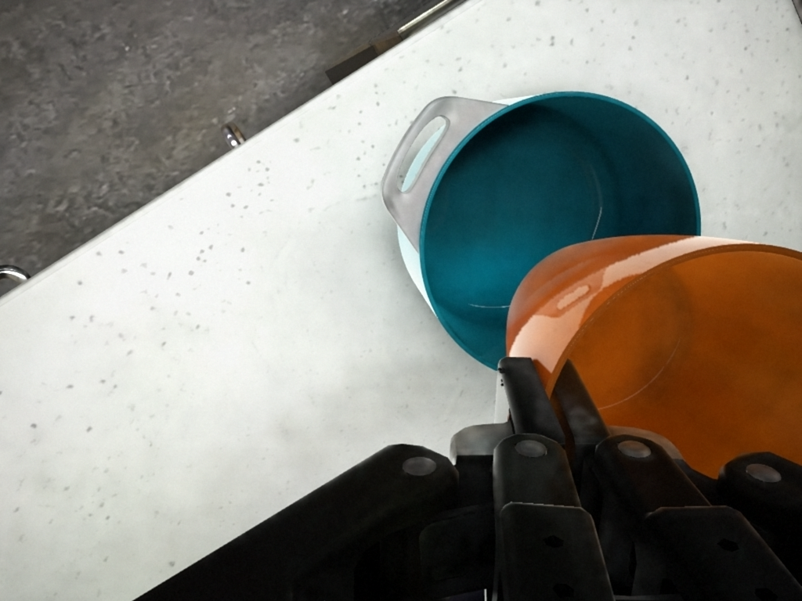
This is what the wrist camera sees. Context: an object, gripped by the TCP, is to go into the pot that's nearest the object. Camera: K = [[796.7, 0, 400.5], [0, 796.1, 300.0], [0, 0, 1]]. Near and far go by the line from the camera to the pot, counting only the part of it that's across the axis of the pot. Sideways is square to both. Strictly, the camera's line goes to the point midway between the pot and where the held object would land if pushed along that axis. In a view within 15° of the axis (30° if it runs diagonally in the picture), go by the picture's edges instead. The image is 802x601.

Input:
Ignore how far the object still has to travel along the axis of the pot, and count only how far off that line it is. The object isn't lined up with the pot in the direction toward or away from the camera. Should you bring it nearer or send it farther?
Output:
Farther

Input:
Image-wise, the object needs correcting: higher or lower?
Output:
Higher

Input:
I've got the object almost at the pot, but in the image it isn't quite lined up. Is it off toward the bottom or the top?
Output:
bottom

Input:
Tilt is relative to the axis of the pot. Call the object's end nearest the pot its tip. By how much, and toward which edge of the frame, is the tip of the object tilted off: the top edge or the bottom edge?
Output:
2° toward the top edge

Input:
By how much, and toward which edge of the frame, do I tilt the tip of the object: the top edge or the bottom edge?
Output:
2° toward the bottom edge

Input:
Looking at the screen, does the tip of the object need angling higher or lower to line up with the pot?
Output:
Lower
